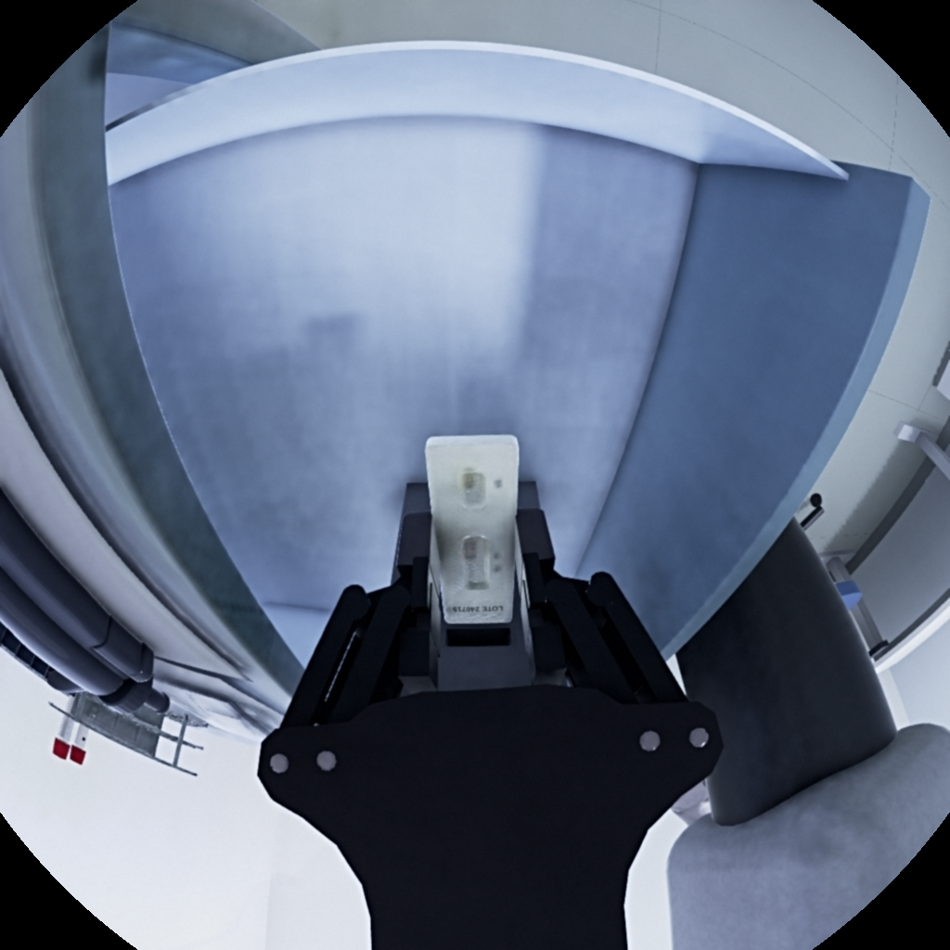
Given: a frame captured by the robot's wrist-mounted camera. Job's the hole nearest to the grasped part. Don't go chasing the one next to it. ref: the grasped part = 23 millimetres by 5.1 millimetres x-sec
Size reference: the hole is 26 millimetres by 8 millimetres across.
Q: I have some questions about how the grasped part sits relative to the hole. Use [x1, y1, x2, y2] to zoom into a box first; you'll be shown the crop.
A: [340, 360, 710, 730]
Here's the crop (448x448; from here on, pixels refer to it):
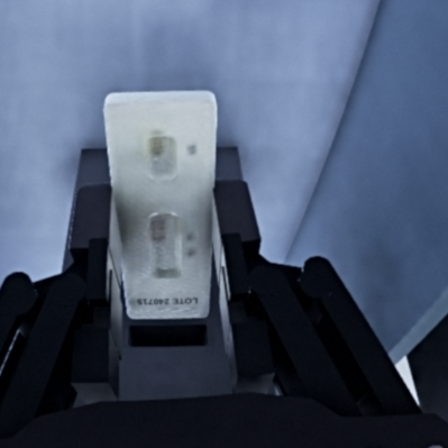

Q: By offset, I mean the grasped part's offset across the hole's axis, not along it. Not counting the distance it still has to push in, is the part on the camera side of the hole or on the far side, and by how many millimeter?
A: On the camera side, 3.3 mm.

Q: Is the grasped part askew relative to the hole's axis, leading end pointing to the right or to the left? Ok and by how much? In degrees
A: 1 degree right

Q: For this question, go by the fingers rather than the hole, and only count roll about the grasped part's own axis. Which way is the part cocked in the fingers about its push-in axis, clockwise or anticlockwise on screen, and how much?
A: clockwise, 2°

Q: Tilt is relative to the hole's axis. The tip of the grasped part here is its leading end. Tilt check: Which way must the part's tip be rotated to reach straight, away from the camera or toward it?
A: The tip must be rotated 10° away from the camera.

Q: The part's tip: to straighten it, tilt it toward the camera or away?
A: Away, by 10°.
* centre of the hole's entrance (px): (167, 335)
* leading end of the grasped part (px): (168, 312)
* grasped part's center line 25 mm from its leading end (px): (165, 251)
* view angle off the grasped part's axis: 39 degrees
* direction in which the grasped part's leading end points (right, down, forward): [0.03, 0.86, 0.51]
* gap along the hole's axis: 22.4 mm
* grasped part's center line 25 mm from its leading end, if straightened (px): (167, 264)
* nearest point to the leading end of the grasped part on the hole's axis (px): (167, 302)
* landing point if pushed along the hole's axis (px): (168, 344)
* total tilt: 10 degrees
